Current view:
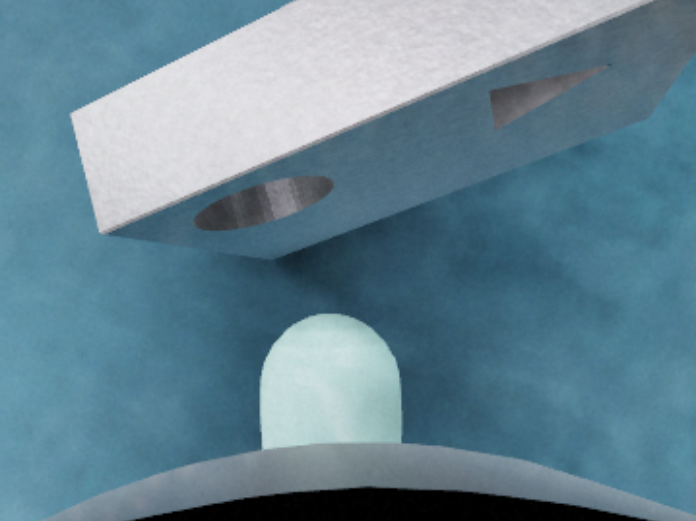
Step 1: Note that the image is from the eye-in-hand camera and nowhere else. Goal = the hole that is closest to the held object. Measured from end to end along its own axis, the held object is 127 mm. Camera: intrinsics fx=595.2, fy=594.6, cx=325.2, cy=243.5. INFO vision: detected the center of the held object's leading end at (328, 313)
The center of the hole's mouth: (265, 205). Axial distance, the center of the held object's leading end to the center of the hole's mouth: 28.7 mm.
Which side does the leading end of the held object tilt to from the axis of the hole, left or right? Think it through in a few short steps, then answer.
Leading end at (328, 313)
20 mm back along its center line: (330, 401)
If it were straight, that would be at (355, 398)
The difference has a component of 24.3 px left
At about 4.4 px/mm, that's 24.3 / 4.4 = 5.5 mm
Its rear end leans asin(5.5 / 20) = 16° that way, so its leading end points right
Final answer: Right
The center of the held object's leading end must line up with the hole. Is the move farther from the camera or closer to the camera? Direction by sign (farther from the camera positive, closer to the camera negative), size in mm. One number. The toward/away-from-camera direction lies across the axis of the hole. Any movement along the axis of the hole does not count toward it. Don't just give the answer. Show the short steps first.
Leading end at (328, 313), hole at (265, 205)
Gap along the axis ≈ 28.7 mm
Pushed straight in, it lands at (293, 199)
Its miss has a component of 2.5 px farther from the camera
Scale that way ≈ 1.13 px/mm
Offset = 2.5 / 1.13 = 2.2 mm
Final answer: -2.2
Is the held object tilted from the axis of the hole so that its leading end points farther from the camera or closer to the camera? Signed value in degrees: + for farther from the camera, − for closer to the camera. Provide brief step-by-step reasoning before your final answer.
If it were straight, the held object would be seen about 86° from end-on
It's seen about 92° from end-on
Its rear end leans 92 - 86 = 6° farther from the camera, so its leading end points closer to the camera
Final answer: -6
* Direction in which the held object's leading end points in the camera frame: [-0.02, -1.00, 0.08]
